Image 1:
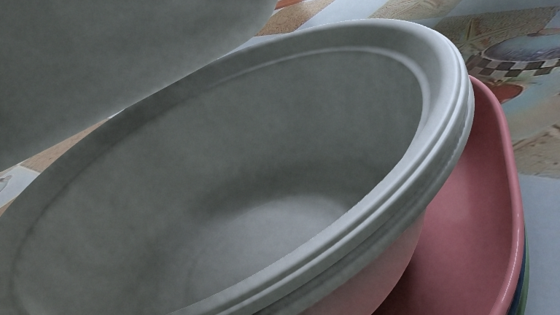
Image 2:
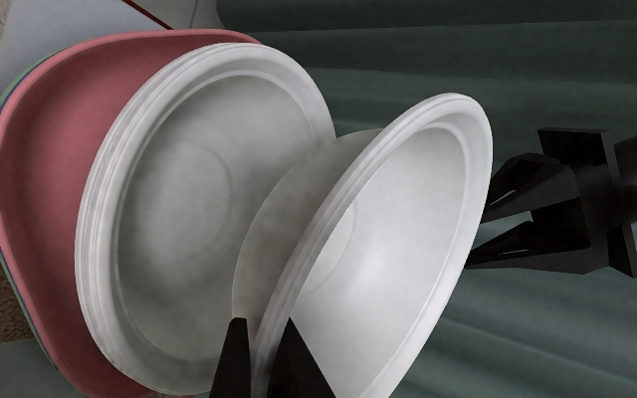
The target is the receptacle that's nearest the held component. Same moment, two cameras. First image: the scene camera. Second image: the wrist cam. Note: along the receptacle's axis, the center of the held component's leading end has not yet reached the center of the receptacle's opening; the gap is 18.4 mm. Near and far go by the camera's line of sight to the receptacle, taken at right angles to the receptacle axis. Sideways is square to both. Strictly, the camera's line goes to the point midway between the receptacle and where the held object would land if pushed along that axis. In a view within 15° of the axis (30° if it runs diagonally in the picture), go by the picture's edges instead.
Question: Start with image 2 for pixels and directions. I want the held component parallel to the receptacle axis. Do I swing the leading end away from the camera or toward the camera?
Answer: Toward

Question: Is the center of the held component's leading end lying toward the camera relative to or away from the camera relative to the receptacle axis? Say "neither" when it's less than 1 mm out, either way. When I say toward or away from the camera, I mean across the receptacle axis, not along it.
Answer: Away

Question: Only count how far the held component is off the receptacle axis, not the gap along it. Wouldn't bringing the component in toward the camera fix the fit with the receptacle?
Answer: Yes
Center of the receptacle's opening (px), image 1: x=201, y=138
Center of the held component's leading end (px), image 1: x=125, y=106
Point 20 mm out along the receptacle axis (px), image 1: x=164, y=74
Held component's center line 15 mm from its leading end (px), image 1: x=92, y=50
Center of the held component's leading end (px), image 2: x=312, y=240
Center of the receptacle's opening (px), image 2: x=261, y=223
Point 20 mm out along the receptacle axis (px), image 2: x=302, y=234
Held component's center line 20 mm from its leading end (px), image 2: x=350, y=262
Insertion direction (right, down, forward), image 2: [-0.86, -0.19, 0.48]
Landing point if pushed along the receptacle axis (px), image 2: x=277, y=230
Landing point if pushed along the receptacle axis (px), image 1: x=163, y=165
